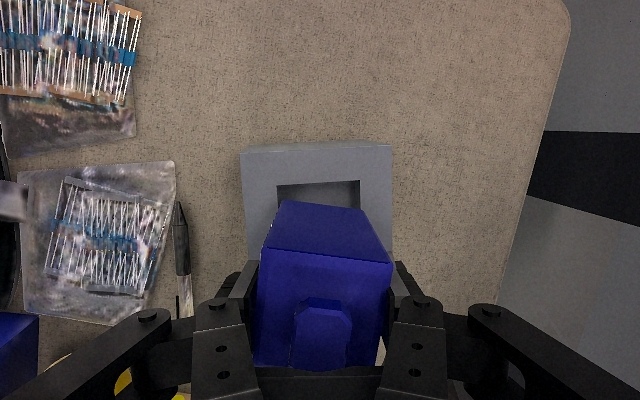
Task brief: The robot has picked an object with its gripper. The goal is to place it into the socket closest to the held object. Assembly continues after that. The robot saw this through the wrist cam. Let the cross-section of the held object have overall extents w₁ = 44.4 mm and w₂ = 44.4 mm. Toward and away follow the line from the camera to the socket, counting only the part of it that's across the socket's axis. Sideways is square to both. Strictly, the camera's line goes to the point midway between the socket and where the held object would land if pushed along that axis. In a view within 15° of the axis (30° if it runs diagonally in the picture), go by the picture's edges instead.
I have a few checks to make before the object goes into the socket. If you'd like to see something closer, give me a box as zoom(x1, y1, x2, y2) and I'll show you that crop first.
zoom(170, 80, 430, 340)
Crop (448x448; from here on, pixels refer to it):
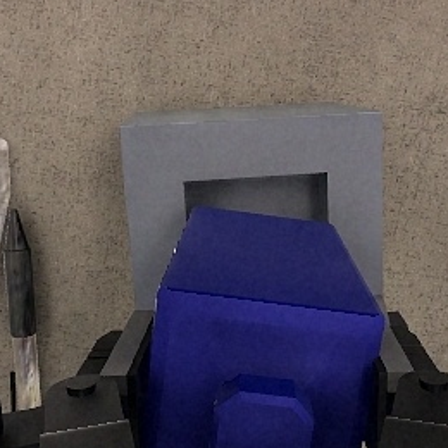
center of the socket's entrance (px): [259, 246]
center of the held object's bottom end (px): [254, 281]
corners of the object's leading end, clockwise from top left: [192, 204], [334, 223], [312, 355], [176, 338]
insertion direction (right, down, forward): [-0.12, -0.20, 0.97]
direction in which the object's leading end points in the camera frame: [-0.01, -0.20, 0.98]
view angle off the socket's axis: 17 degrees
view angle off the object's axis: 18 degrees
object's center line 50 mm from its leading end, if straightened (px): [277, 347]
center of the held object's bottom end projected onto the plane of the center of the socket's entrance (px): [247, 263]
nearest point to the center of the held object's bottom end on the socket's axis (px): [267, 264]

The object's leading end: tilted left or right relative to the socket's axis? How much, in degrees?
right, 6 degrees

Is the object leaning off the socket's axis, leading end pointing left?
no

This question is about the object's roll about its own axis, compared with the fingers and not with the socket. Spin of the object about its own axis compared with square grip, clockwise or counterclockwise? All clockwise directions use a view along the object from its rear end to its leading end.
clockwise

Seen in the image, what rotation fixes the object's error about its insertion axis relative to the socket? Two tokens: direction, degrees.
anticlockwise 11

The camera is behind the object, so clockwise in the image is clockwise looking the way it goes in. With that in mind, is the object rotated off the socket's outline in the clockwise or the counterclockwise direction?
It's rotated off in the clockwise direction.

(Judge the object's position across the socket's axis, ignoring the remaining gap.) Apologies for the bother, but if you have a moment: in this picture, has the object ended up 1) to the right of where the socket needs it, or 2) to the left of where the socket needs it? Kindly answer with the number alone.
2

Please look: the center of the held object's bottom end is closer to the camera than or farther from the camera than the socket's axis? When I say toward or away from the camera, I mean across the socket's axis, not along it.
farther

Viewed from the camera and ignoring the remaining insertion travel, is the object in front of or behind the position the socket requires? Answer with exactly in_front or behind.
behind
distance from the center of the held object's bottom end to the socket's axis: 7.1 mm
